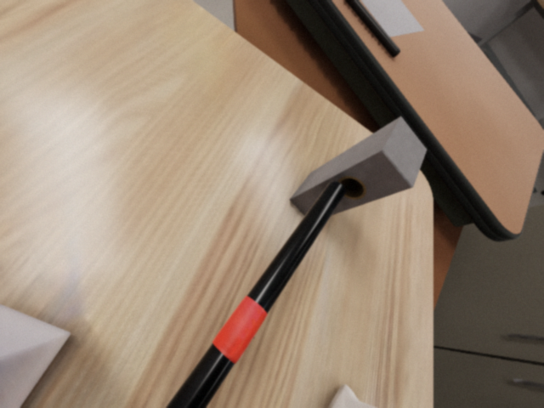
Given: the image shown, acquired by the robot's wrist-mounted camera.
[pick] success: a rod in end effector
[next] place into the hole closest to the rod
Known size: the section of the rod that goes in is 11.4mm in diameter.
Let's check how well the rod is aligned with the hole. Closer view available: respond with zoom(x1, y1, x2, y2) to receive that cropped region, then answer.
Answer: zoom(310, 150, 410, 250)
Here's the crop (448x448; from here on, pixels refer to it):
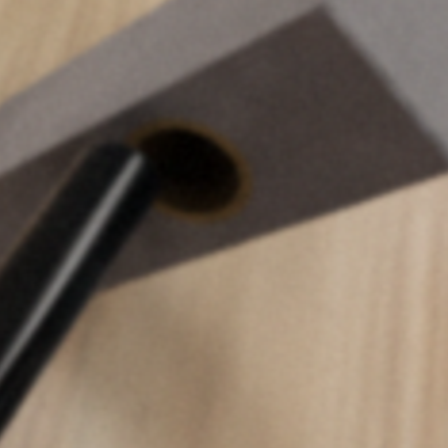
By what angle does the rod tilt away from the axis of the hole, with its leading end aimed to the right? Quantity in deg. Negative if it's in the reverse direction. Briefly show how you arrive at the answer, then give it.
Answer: Leading end at [122, 170]
20 mm back along its center line: [51, 272]
If it were straight, that would be at [57, 270]
The difference has a component of 4.5 px to the left
At about 8.38 px/mm, that's 4.5 / 8.38 = 0.5 mm
Its rear end leans asin(0.5 / 20) = 1° that way, so its leading end points to the right
So: +1
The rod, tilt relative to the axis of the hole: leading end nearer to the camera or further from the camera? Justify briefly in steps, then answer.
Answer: If it were straight, the rod would be seen about 45° from end-on
It's seen about 48° from end-on
Its rear end leans 48 - 45 = 3° further from the camera, so its leading end points nearer to the camera
So: nearer
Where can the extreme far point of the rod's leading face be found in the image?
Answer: [108, 195]
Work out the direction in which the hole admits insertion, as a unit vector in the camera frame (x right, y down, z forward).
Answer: [0.54, -0.65, 0.54]
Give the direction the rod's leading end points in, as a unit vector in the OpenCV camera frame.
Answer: [0.57, -0.66, 0.49]
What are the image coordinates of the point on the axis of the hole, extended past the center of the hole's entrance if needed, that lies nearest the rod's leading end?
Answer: [169, 198]
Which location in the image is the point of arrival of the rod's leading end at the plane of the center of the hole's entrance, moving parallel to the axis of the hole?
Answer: [138, 145]
